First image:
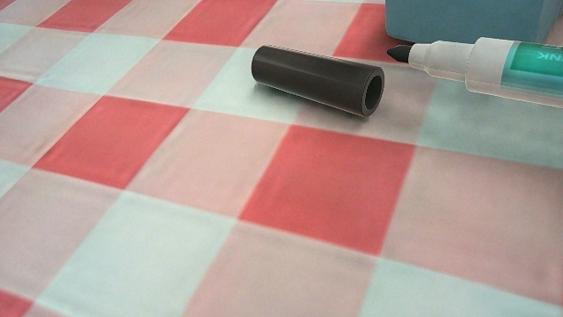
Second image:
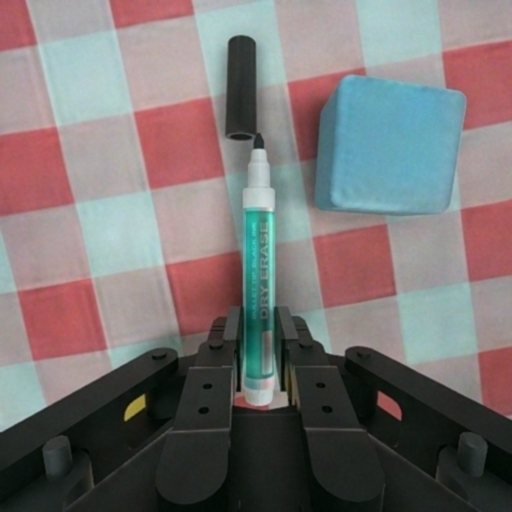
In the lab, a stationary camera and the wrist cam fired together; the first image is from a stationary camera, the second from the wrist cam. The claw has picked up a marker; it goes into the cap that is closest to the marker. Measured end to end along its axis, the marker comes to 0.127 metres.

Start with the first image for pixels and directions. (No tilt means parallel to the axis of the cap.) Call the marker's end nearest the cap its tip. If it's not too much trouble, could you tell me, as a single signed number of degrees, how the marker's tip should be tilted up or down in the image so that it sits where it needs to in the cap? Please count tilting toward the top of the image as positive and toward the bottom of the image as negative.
+3°
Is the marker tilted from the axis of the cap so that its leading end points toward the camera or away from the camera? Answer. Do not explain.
Away
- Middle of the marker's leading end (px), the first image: (387, 51)
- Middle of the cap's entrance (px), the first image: (373, 92)
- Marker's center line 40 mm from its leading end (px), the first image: (527, 72)
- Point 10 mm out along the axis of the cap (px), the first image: (403, 100)
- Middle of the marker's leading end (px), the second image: (258, 133)
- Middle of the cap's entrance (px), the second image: (241, 137)
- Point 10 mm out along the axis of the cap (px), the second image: (240, 157)
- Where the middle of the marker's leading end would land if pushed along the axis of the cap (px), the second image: (258, 131)
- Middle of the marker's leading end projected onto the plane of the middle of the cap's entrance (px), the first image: (385, 51)
